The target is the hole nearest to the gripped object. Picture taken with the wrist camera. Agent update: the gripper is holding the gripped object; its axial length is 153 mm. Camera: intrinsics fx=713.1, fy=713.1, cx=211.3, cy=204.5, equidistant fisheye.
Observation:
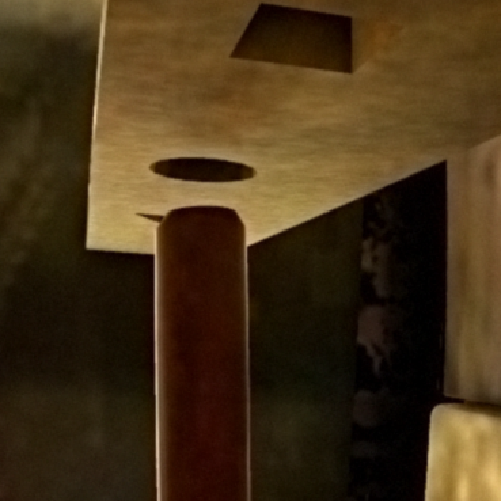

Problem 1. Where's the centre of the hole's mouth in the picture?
(203, 170)

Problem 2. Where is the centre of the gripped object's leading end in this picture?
(201, 212)

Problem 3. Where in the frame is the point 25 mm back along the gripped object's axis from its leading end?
(203, 470)

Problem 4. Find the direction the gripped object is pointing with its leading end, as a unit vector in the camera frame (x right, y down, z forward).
[-0.01, -0.98, 0.19]

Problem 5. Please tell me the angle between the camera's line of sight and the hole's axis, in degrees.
78 degrees

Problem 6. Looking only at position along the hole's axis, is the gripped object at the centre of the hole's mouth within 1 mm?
no

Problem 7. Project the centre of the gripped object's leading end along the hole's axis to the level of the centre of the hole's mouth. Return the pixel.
(204, 151)

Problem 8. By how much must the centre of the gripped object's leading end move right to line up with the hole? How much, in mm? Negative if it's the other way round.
-0.1

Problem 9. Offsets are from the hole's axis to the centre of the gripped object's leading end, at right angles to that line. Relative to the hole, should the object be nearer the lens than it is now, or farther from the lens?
Farther

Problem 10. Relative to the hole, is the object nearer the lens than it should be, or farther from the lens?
Nearer

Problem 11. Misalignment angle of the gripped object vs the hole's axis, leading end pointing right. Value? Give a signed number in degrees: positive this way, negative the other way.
-4
